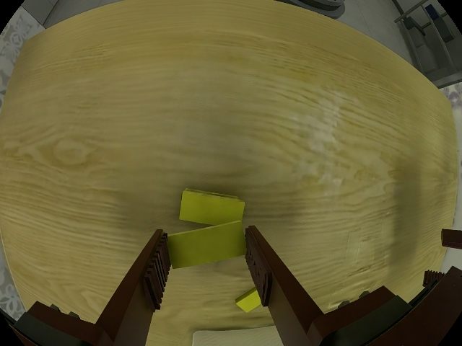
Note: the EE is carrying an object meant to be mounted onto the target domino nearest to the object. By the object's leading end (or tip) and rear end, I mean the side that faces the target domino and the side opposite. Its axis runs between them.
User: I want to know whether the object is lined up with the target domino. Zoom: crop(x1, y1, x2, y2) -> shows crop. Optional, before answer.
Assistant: crop(130, 160, 250, 280)
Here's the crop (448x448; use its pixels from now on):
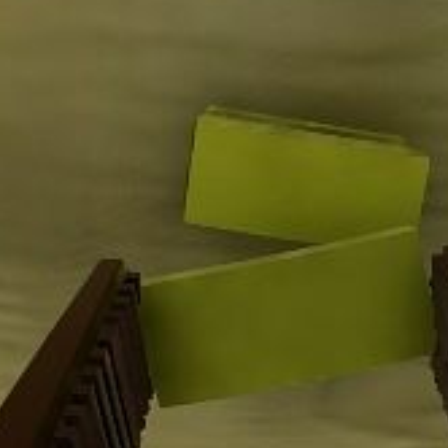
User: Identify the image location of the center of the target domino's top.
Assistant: (306, 191)
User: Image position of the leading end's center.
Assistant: (285, 314)
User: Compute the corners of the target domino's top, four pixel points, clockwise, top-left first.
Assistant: (196, 119), (431, 157), (413, 258), (182, 223)
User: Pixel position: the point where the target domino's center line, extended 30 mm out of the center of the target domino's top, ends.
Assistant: (307, 235)
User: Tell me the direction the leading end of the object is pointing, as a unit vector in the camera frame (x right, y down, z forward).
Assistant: [-0.11, 0.15, 0.98]
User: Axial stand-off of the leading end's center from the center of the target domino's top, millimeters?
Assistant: Can't tell exactly when looking along the axis: about 22 to 36 mm. A look from the side would help.
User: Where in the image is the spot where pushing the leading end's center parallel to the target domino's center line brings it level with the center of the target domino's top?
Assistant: (288, 266)
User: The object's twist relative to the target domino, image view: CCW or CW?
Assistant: CCW
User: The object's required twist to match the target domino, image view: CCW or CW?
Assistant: CW
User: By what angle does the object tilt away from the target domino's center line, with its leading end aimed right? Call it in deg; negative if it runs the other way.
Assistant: 0
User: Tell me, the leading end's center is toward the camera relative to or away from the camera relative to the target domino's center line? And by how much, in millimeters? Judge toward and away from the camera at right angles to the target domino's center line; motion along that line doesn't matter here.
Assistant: away, 15.2 mm
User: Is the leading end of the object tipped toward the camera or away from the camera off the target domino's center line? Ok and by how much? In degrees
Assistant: away, 9 degrees
